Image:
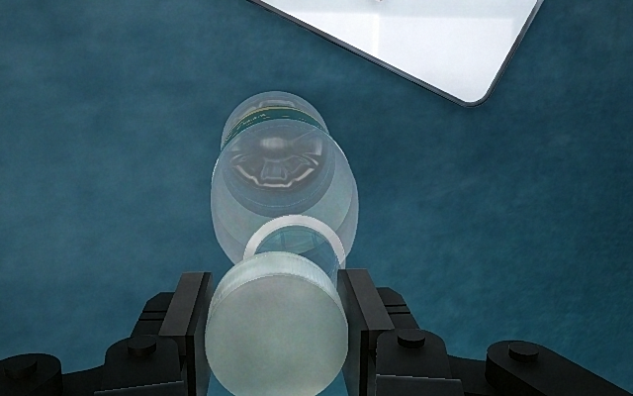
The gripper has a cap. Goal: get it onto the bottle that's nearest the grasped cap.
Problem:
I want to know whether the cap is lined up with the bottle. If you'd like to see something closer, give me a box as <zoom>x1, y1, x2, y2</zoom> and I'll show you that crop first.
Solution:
<zoom>190, 130, 450, 390</zoom>
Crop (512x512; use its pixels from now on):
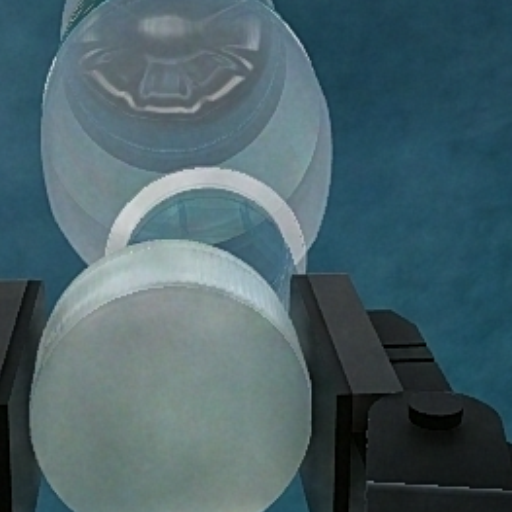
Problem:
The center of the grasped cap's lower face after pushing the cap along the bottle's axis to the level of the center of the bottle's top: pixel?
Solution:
[164, 284]
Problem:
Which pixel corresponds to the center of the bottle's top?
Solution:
[212, 308]
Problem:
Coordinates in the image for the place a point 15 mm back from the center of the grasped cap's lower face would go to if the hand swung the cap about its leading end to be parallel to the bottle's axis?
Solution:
[172, 418]
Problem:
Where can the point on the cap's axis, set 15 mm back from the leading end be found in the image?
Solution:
[171, 413]
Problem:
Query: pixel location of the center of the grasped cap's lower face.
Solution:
[168, 358]
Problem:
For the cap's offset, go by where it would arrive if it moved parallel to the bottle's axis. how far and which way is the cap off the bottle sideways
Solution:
6.4 mm left
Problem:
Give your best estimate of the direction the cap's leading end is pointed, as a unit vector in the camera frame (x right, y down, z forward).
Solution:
[-0.09, -0.23, 0.97]
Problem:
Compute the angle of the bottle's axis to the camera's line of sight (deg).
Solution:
23°
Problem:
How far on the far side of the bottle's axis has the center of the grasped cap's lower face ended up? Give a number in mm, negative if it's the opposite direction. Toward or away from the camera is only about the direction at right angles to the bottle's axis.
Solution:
-4.5
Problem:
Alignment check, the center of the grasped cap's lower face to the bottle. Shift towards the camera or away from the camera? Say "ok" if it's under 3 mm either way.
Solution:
away
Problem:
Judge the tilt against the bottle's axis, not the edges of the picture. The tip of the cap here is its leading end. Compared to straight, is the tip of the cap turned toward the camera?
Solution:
No
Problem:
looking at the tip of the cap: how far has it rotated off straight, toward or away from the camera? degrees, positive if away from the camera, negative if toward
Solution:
+2°
